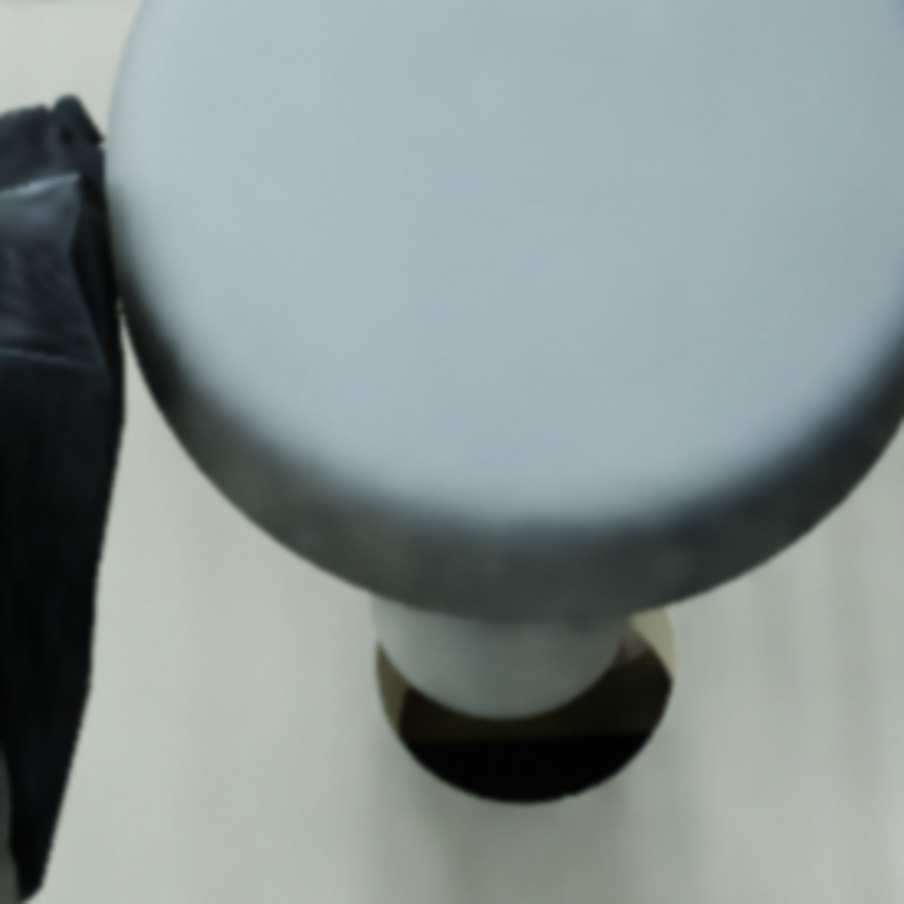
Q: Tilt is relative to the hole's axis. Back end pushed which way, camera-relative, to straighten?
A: Away from the camera.
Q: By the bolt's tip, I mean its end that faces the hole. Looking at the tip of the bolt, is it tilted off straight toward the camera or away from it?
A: Away
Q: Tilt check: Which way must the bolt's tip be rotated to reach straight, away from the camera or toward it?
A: The tip must be rotated 4° toward the camera.
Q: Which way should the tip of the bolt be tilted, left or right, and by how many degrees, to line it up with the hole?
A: Right, 5 degrees
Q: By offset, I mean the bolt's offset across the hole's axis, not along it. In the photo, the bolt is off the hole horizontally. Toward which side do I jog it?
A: The right side
